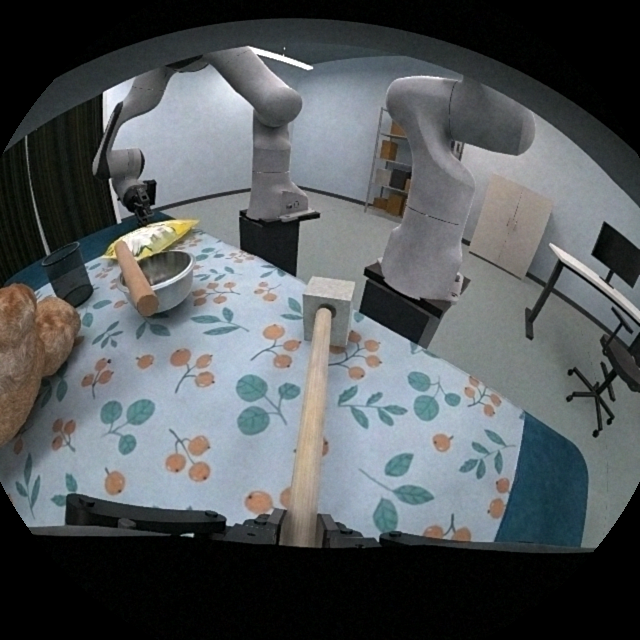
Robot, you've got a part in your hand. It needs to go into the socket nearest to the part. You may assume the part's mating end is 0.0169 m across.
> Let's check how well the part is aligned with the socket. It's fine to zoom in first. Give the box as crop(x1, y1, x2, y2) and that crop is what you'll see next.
crop(280, 260, 380, 360)
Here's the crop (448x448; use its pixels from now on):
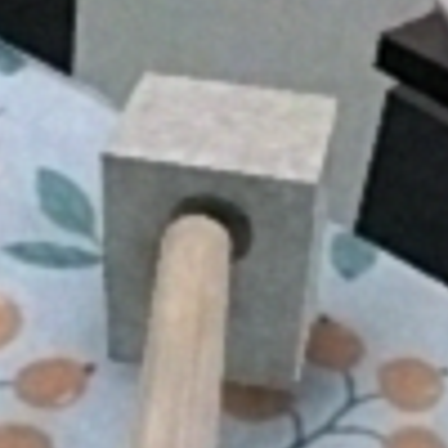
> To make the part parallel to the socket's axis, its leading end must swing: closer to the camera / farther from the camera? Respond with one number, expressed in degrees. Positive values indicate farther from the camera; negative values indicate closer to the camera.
-6
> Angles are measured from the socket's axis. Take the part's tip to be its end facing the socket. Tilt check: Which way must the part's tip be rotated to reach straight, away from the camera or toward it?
The tip must be rotated 6° toward the camera.
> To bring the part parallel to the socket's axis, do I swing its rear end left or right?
Left
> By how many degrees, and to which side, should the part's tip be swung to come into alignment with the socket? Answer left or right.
8 degrees, right
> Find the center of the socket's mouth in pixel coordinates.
(209, 231)
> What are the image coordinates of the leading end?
(196, 243)
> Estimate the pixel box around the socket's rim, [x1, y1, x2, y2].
[167, 194, 253, 266]
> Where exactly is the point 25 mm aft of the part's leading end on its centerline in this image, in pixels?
(190, 303)
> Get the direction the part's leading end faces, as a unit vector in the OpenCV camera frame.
[0.07, -0.56, 0.82]
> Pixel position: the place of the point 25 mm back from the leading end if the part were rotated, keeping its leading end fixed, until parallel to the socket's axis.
(172, 306)
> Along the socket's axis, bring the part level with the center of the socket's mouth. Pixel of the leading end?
(201, 230)
